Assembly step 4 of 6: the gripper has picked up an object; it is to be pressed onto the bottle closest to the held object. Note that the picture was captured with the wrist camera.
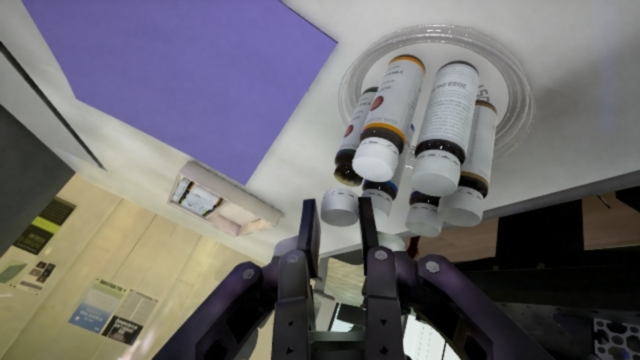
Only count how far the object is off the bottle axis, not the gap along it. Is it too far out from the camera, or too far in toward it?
Too far in toward the camera, 3 mm.
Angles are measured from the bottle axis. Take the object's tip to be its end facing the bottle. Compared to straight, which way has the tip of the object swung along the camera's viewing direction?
Away from the camera
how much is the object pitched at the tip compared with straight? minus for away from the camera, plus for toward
-8°
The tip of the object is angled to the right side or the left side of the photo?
It is angled to the left side.
